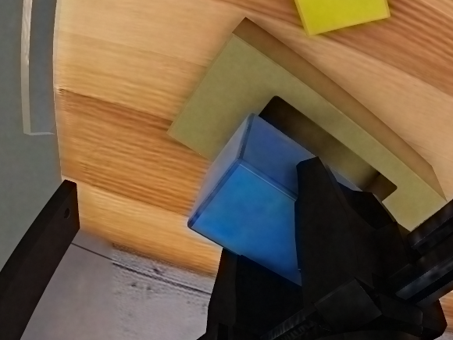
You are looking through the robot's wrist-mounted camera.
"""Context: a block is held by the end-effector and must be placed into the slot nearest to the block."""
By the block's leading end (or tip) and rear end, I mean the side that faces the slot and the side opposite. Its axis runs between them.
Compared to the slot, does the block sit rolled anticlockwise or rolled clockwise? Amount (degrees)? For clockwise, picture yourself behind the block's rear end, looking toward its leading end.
0 degrees

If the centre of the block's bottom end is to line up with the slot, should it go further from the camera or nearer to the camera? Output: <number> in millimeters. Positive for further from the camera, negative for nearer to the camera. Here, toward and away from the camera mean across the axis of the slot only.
5

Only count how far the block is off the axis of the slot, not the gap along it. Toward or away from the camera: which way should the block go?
Away from the camera

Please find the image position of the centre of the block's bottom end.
(300, 190)

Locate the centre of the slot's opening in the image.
(316, 170)

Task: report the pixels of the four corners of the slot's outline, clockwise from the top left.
(275, 94), (399, 187), (347, 229), (227, 153)

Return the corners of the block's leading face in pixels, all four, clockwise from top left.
(252, 109), (390, 210), (337, 252), (205, 170)

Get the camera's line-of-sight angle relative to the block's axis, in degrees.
36 degrees

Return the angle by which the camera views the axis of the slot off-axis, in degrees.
35 degrees

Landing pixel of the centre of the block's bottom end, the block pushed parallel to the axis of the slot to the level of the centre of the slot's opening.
(302, 158)

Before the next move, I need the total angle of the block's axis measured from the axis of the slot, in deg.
2 degrees
